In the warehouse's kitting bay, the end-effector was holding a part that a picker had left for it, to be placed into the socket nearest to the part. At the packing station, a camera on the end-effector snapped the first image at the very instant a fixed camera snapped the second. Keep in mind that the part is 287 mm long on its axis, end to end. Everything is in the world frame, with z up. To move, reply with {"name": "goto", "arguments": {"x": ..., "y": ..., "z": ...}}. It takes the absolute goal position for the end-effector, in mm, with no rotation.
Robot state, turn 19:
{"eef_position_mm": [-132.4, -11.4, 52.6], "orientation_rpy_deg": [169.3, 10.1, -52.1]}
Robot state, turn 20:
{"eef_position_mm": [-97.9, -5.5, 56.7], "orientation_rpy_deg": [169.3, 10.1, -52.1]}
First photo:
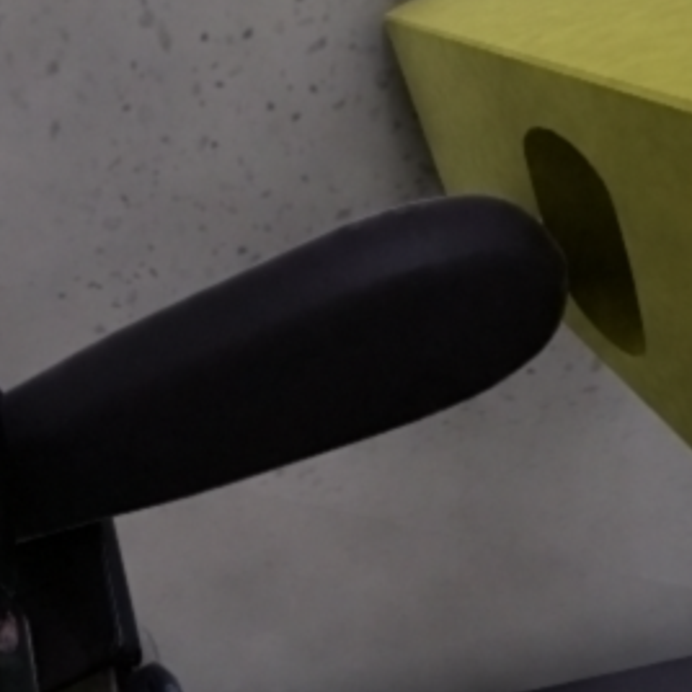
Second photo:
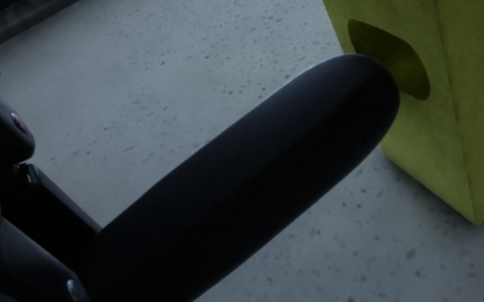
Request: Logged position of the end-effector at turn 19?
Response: [-132.4, -11.4, 52.6]
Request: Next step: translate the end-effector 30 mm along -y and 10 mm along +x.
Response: {"name": "goto", "arguments": {"x": -87.9, "y": -35.5, "z": 56.7}}
